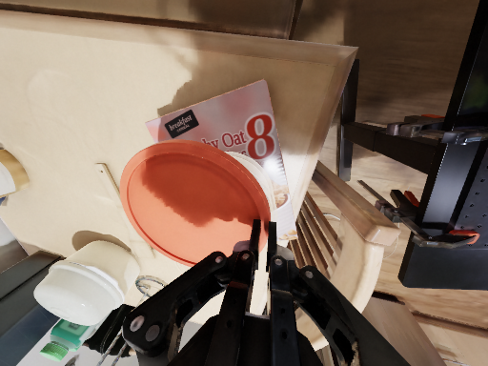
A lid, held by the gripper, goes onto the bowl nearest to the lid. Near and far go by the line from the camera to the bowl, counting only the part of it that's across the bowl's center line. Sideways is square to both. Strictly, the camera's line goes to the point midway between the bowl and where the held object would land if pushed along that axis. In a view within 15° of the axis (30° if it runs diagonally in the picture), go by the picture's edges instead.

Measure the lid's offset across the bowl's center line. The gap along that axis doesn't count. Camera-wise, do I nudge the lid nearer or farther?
farther
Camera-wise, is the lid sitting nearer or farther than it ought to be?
nearer
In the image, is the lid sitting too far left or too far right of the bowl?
Left
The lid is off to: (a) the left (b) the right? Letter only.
a
